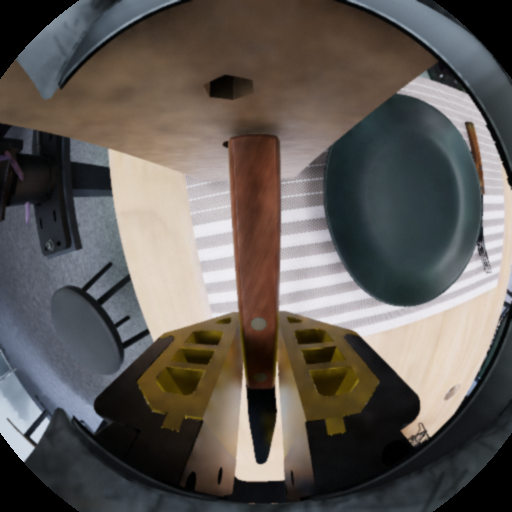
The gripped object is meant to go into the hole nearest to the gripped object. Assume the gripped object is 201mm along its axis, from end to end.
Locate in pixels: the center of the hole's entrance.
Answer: [245, 143]
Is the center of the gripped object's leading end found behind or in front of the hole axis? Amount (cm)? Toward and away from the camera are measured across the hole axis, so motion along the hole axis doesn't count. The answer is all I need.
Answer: in front, 1.24 cm
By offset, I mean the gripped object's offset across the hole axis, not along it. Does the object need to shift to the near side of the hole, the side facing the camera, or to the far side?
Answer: far
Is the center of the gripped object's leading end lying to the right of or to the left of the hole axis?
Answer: right
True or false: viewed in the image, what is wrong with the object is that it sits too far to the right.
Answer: True
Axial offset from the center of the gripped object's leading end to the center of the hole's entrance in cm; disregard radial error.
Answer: 0.06 cm
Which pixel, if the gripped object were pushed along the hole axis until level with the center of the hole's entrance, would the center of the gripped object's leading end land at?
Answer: [253, 133]
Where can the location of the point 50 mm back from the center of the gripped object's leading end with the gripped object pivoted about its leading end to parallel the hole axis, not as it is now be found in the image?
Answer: [258, 285]
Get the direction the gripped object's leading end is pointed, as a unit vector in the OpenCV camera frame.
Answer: [-0.03, -0.97, -0.23]
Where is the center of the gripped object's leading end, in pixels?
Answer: [253, 134]
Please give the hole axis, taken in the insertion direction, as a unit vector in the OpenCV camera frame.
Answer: [-0.03, -0.97, -0.23]
